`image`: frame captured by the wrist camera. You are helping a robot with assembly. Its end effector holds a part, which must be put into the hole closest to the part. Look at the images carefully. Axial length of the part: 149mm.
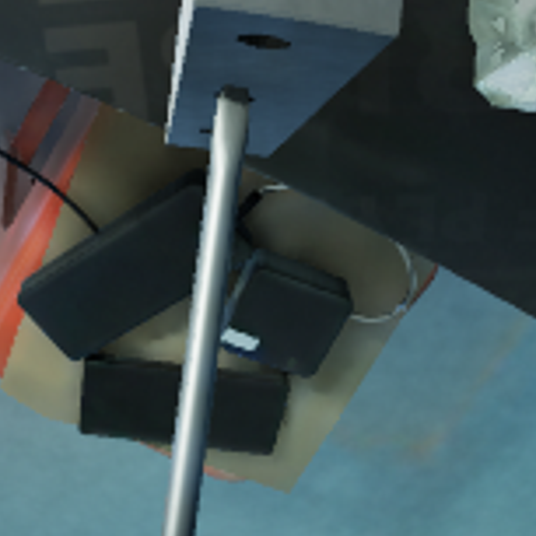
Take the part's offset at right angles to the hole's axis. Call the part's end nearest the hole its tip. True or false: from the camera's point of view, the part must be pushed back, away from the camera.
True
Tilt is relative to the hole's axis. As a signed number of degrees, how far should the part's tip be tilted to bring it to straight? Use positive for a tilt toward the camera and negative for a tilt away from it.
+10°
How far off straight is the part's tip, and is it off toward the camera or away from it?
10°, away from the camera
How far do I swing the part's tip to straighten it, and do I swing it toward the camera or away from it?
10°, toward the camera
